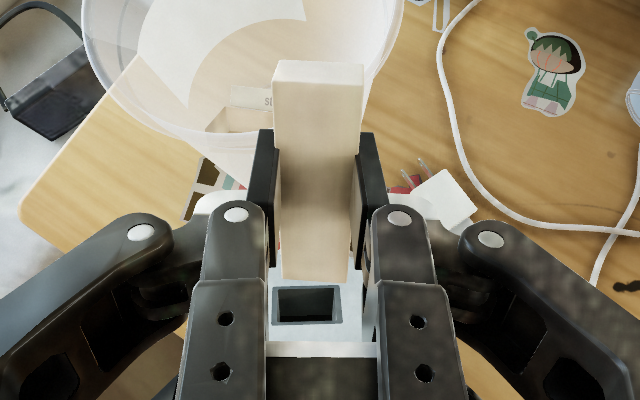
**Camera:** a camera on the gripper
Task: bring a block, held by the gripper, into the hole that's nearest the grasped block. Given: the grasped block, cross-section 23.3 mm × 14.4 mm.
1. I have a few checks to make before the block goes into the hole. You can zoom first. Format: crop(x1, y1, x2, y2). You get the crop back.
crop(110, 50, 440, 380)
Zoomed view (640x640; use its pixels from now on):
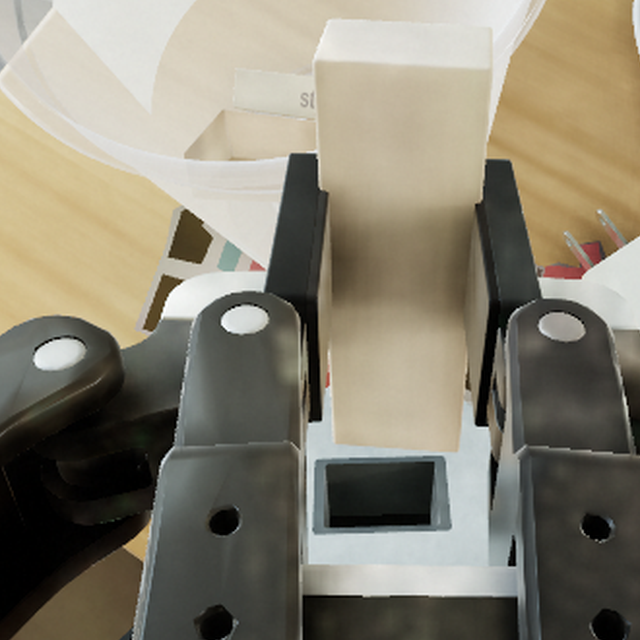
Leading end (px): (398, 420)
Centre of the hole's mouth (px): (381, 493)
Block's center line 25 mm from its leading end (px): (400, 322)
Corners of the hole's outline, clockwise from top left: (325, 464), (435, 461), (440, 524), (323, 528)
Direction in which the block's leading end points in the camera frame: [-0.02, 0.77, 0.63]
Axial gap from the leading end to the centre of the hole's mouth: 26.0 mm
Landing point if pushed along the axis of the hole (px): (396, 491)
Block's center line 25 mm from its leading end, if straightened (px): (401, 335)
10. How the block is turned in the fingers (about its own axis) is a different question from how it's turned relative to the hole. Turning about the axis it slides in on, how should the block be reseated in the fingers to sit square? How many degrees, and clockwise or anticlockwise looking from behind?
5 degrees anticlockwise
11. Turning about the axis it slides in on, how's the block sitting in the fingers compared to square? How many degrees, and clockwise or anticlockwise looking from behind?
5 degrees clockwise
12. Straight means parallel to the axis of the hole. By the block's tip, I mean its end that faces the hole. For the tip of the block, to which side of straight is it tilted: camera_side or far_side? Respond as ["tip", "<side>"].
["tip", "camera_side"]
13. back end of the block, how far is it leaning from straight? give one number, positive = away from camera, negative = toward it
+7°
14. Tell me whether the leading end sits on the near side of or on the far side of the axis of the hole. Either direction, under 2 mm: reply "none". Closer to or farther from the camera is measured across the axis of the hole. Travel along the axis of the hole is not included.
none
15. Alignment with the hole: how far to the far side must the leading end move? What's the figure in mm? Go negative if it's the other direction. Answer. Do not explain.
-0.6
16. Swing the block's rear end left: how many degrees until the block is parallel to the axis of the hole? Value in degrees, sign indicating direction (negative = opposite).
0
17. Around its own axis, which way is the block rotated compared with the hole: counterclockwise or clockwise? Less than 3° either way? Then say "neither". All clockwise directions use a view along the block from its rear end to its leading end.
Clockwise
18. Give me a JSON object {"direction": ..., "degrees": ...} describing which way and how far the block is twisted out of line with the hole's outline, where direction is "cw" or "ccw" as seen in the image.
{"direction": "cw", "degrees": 7}
